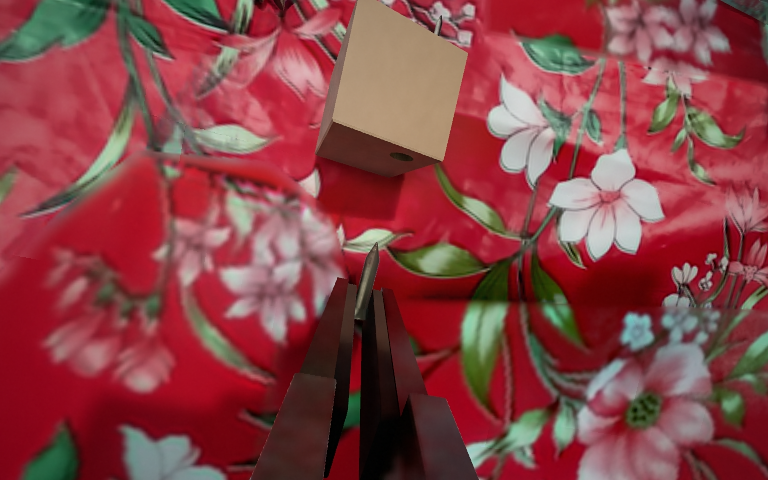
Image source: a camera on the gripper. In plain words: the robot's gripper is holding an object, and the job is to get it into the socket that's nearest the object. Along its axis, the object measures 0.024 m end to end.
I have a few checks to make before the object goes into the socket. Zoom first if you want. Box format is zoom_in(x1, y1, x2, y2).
zoom_in(260, 80, 530, 350)
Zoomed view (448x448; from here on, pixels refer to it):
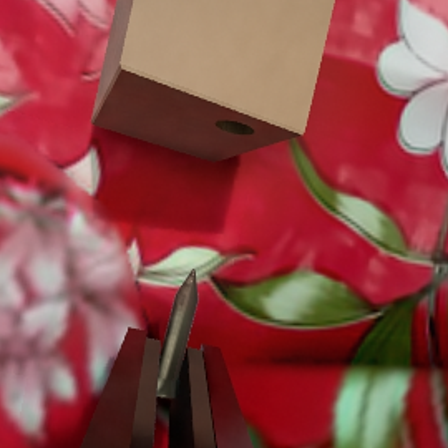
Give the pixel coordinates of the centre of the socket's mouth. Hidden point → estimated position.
(234, 127)
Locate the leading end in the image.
(194, 269)
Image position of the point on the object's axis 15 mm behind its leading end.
(174, 344)
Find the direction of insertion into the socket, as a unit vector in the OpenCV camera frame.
[0.22, -0.98, -0.03]
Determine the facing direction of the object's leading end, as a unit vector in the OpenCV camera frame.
[0.25, -0.97, -0.05]
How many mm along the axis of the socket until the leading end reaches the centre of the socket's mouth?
28 mm
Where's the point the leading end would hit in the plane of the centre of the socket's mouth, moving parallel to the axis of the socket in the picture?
(226, 126)
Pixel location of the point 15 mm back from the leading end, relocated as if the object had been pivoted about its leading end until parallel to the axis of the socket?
(176, 345)
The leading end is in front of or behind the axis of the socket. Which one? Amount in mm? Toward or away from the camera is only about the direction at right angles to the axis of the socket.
0 mm
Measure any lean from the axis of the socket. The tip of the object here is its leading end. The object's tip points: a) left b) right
b
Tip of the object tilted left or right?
Right
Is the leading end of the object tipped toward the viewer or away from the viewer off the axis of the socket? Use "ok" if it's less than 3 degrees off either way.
ok
